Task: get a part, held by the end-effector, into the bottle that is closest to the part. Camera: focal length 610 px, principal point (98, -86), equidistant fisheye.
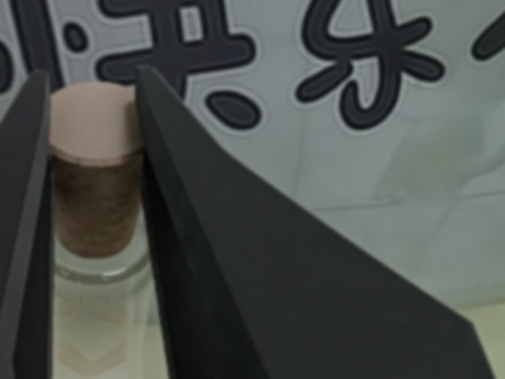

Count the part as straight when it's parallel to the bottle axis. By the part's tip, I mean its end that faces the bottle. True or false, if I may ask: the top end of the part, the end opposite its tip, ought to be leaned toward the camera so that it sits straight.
False
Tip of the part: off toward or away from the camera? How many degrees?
Away, 2°
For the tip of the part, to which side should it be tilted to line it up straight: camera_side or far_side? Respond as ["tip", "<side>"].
["tip", "camera_side"]
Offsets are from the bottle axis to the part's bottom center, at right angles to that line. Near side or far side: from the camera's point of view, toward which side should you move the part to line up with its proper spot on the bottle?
Far side
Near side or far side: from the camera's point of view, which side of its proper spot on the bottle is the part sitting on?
Near side
